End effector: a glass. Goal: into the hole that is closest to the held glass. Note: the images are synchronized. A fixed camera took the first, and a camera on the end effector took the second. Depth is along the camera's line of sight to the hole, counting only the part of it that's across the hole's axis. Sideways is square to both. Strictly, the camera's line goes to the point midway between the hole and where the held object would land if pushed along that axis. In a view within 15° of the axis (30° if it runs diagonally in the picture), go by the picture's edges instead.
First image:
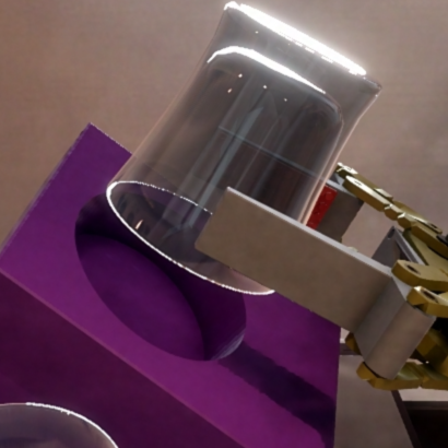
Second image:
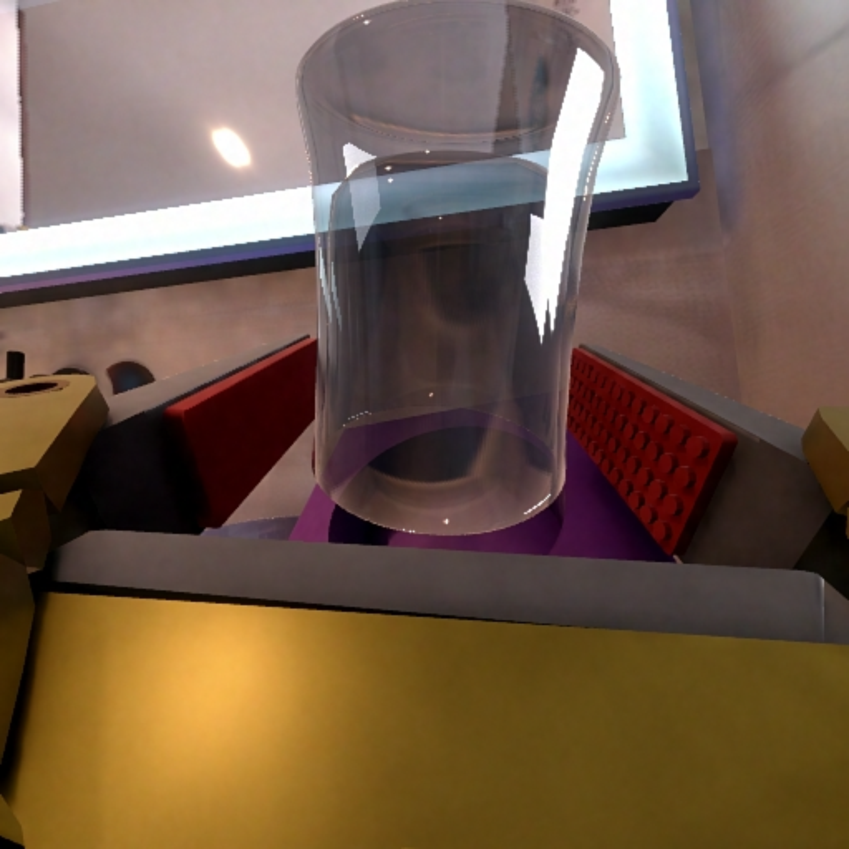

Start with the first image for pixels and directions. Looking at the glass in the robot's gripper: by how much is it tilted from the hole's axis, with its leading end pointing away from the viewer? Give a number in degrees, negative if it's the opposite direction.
-13
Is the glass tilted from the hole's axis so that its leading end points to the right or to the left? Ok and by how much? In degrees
13° right
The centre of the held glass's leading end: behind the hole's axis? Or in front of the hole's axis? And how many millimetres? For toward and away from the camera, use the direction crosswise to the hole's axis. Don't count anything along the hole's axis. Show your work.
The first image: leading end at [193, 234], hole at [163, 270]
The second image: leading end at [437, 449], hole at [439, 494]
Let g be the gap along the axis, d the offset away from the first image's camera, and s the offset to the right in the first image
s ≈ -1.4 mm
In the first image it looks 17.9 mm out along the axis: 0.82 g + 0.57 d = 17.9
In the second image it looks 3.9 mm across the axis (right is positive): 0.87 d - 0.5 s = 3.9
Solving: g = 19.3 mm, d = 3.7 mm
Answer: 3.7 mm behind
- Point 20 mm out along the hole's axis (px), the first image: [193, 239]
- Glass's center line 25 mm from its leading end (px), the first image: [225, 179]
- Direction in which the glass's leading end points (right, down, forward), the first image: [-0.45, 0.85, 0.28]
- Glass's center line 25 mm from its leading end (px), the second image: [441, 373]
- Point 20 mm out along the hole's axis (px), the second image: [424, 450]
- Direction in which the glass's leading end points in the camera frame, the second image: [-0.03, 0.90, 0.43]
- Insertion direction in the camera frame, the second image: [0.26, 0.81, 0.52]
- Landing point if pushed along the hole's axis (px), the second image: [450, 492]
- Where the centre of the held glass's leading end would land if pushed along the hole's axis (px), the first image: [164, 264]
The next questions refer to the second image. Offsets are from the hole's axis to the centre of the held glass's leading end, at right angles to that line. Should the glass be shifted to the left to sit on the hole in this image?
Yes
